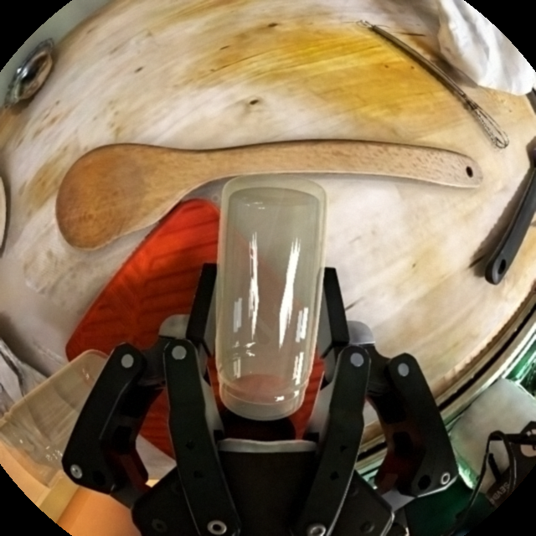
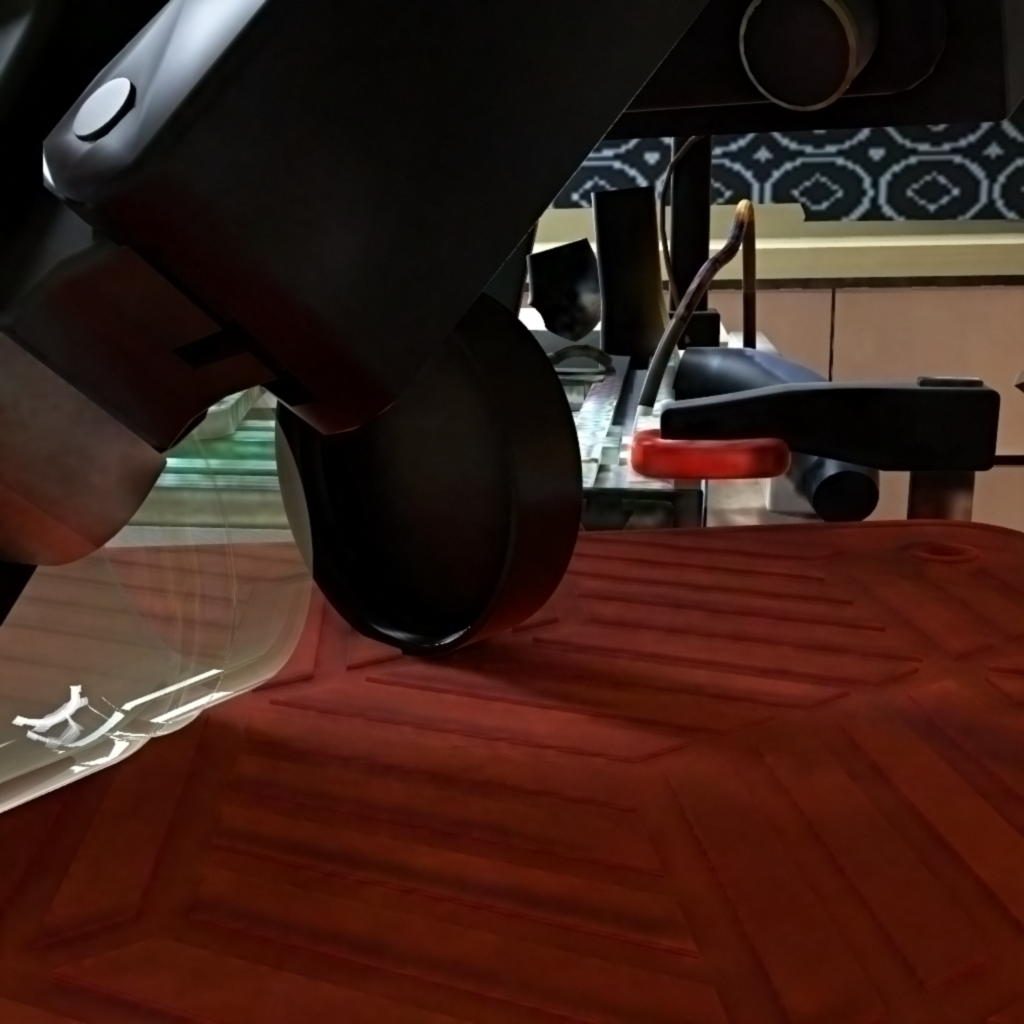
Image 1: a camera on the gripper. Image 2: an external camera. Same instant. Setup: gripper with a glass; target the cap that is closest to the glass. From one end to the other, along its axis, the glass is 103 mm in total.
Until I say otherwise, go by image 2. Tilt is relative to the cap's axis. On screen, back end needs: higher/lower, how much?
Higher, 3°
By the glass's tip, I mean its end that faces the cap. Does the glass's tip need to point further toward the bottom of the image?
Yes
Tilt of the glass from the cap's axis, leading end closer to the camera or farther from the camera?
Farther
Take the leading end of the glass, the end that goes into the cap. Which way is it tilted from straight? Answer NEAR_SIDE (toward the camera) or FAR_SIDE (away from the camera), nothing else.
FAR_SIDE
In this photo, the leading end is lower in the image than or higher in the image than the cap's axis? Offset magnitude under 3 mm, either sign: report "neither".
neither
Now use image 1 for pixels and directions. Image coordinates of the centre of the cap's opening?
(254, 428)
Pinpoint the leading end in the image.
(261, 393)
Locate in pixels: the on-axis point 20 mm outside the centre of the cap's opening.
(259, 405)
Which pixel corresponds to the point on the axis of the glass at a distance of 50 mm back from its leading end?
(268, 304)
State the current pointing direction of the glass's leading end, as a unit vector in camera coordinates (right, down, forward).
[-0.07, 0.99, 0.10]
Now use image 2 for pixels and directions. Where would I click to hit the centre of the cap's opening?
(383, 474)
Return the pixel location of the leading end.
(185, 511)
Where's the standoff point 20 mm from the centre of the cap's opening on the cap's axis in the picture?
(258, 500)
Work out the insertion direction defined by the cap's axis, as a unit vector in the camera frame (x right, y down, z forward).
[0.70, -0.18, 0.69]
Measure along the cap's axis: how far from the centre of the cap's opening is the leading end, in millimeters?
30 mm
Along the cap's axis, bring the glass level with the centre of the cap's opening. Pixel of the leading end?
(383, 471)
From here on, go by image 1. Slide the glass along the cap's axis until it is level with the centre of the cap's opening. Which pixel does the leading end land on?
(254, 428)
